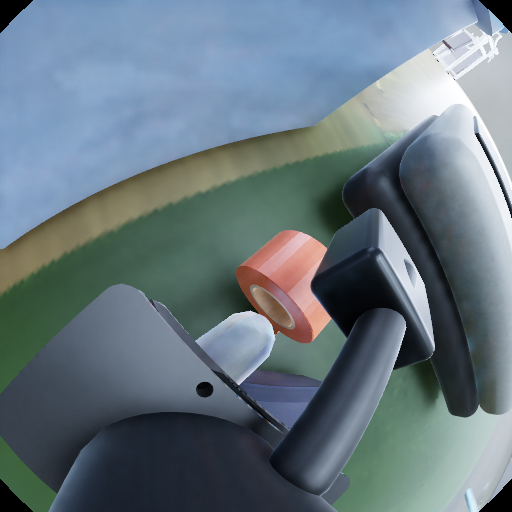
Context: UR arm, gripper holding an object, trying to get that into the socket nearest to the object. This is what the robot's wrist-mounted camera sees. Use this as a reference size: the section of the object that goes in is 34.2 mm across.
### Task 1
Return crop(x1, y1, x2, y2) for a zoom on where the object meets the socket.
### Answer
crop(190, 270, 320, 400)
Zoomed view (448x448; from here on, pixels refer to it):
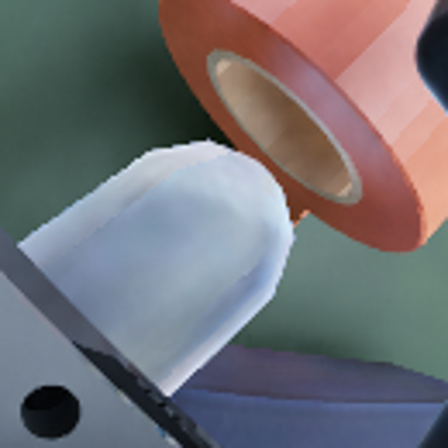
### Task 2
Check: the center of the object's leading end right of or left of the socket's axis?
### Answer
Right
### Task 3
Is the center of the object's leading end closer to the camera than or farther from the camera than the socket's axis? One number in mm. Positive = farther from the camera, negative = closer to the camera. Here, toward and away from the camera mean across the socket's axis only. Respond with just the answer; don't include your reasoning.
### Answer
-2.5
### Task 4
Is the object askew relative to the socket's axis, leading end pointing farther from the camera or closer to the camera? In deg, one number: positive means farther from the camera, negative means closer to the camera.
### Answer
-0.8
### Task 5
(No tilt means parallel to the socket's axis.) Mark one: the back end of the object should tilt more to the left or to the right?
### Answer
right
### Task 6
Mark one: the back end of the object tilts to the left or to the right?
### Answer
left
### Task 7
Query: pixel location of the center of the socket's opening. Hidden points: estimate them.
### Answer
x=281, y=130
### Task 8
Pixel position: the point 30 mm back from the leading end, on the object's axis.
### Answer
x=138, y=283
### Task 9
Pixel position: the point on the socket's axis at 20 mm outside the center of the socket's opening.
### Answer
x=206, y=202
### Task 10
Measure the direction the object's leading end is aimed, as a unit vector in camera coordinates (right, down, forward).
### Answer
[0.75, -0.55, 0.37]
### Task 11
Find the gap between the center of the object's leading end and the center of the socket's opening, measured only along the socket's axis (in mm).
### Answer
9.5 mm
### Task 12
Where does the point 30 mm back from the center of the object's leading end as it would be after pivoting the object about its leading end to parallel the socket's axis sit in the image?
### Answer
x=145, y=291
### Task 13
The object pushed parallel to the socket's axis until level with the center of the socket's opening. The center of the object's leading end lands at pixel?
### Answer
x=299, y=142
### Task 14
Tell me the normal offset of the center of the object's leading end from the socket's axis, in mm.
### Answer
4.9 mm
